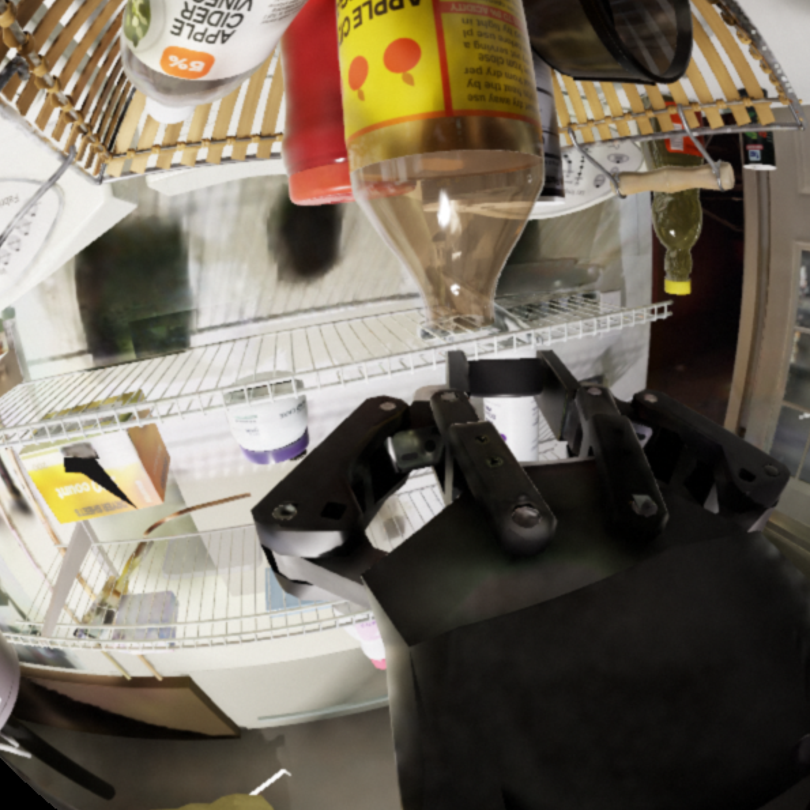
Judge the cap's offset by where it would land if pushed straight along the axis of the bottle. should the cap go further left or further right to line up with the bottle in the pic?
further left
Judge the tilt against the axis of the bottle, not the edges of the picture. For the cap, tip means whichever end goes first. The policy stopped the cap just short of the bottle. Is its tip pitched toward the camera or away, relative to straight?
Its tip is pitched away from the camera.
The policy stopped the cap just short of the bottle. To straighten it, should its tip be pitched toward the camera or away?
Its tip should be pitched toward the camera.
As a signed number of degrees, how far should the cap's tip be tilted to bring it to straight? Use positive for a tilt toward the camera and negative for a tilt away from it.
+21°
